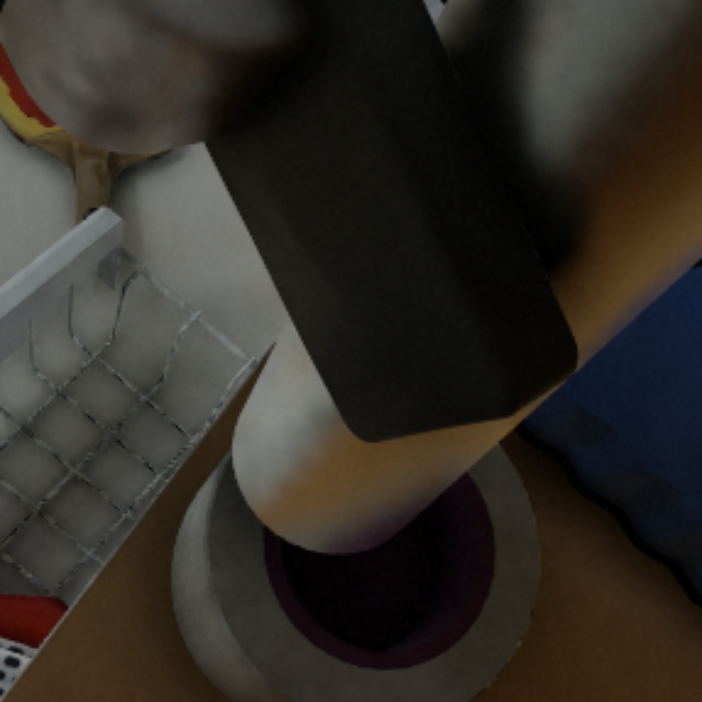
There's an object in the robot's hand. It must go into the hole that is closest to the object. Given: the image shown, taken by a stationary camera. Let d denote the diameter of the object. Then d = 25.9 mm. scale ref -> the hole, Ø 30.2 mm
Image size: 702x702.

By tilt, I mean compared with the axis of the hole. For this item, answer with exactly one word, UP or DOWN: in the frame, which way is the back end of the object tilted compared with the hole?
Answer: UP
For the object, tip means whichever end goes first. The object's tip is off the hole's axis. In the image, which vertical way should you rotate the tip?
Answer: Up
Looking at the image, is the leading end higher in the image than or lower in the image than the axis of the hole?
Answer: Higher
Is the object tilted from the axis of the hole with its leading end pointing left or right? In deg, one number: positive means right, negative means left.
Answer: 0
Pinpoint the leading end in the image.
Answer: (327, 463)
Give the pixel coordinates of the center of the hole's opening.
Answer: (384, 542)
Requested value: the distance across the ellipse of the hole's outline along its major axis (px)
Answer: 213
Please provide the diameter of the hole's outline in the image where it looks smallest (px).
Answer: 196
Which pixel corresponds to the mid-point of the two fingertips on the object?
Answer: (586, 329)
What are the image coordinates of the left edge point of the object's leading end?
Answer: (229, 453)
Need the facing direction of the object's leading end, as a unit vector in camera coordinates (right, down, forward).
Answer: [-0.37, 0.44, 0.82]
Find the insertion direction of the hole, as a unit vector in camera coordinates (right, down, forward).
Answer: [-0.36, 0.30, 0.88]
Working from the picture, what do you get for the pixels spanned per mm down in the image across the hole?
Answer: 7.0
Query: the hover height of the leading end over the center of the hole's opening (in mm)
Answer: 10.1
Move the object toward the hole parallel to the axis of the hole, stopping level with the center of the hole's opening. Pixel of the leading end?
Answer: (307, 480)
